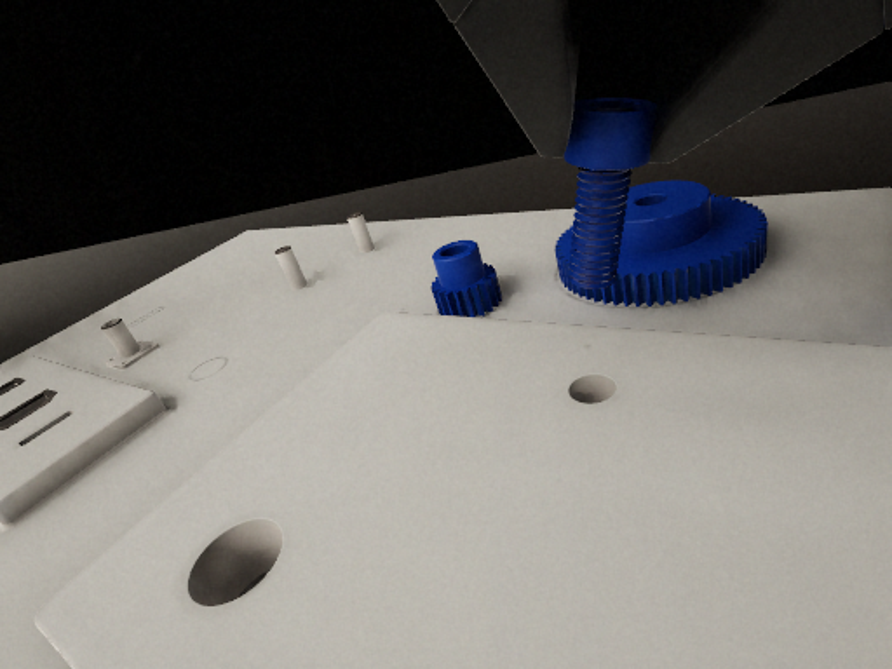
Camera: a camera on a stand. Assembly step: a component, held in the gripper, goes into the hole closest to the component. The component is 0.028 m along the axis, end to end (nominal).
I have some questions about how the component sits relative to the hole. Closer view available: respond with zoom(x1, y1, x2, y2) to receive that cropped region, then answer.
zoom(390, 100, 770, 480)
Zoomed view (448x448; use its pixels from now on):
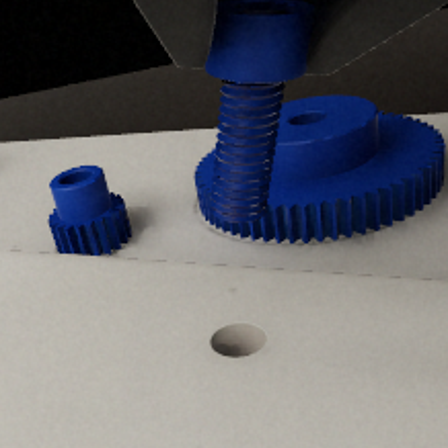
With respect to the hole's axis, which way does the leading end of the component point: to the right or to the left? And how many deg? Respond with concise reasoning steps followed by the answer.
Leading end at (237, 210)
20 mm back along its center line: (254, 73)
If it were straight, that would be at (217, 78)
The difference has a component of 37.4 px to the right
At about 7.97 px/mm, that's 37.4 / 7.97 = 4.7 mm
Its rear end leans asin(4.7 / 20) = 14° that way, so its leading end points to the left
Answer: 14° left
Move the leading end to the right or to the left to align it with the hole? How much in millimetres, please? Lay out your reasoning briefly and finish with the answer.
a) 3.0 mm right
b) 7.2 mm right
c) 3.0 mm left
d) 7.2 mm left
Leading end at (237, 210), hole at (238, 339)
Gap along the axis ≈ 23.9 mm
Pushed straight in, it lands at (256, 335)
Its miss has a component of 18.7 px to the right
Scale that way ≈ 6.18 px/mm
Offset = 18.7 / 6.18 = 3.0 mm
Answer: c
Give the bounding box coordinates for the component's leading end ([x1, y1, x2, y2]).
[209, 198, 266, 223]
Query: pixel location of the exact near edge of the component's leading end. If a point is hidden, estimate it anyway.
(239, 223)
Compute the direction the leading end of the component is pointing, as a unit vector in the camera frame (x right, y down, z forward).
[0.04, 0.85, 0.53]
